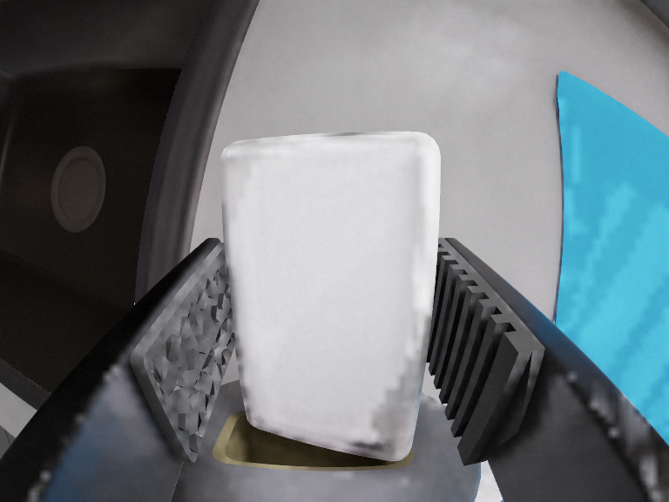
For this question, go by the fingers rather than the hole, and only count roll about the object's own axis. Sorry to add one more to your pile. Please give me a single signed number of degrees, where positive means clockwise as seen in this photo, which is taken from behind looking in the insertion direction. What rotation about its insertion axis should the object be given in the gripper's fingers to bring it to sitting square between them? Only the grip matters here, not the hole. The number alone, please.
-19.0

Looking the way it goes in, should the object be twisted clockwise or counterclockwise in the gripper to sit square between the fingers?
It should be twisted counterclockwise in the gripper.

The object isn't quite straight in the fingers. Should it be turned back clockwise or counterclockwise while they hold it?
It should be turned back counterclockwise, 19.0 degrees.

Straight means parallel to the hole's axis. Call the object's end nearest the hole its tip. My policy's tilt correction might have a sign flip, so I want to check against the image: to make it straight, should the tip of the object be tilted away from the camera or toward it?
The tip should be tilted toward the camera.

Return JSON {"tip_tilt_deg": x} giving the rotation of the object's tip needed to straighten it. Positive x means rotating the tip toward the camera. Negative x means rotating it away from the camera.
{"tip_tilt_deg": 6.3}

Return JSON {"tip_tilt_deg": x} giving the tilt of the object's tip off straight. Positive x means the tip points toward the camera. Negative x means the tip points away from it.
{"tip_tilt_deg": -6.3}

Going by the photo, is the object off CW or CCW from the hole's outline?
It's off 18.0° CW.

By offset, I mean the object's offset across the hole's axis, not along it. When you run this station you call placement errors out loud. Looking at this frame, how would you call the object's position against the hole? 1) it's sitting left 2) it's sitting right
2
